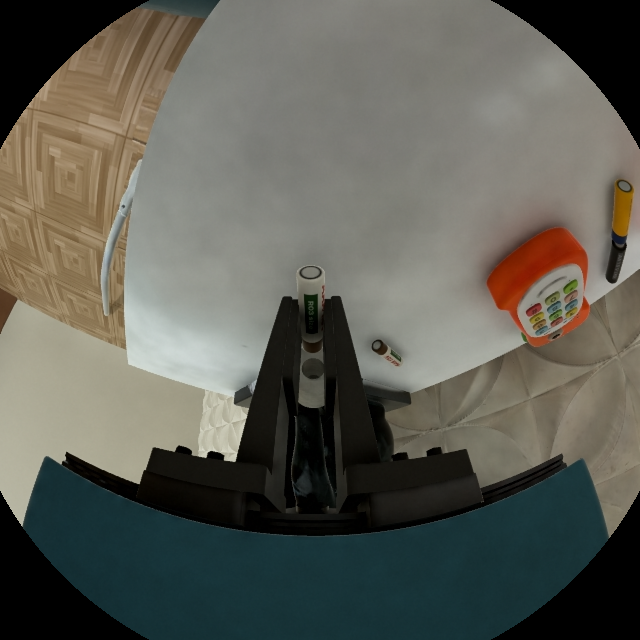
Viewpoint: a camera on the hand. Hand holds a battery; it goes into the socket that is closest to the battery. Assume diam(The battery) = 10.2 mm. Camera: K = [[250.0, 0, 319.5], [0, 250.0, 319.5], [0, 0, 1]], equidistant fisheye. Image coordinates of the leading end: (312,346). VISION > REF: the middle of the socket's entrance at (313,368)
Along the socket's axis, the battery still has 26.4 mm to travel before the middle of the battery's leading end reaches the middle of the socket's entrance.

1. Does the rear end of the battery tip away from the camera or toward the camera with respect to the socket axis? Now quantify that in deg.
Away, 7°

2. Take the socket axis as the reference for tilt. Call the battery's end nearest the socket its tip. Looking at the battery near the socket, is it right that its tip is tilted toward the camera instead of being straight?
Yes

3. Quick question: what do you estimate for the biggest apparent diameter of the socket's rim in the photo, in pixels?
23 px

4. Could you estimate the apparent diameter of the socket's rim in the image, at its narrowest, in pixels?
21 px

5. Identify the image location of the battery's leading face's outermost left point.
(302,346)

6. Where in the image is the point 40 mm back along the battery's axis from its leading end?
(310,281)

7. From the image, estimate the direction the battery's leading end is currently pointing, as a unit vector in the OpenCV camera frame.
[0.00, 0.67, 0.74]

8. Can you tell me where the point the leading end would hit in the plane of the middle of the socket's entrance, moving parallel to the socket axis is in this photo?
(313,368)
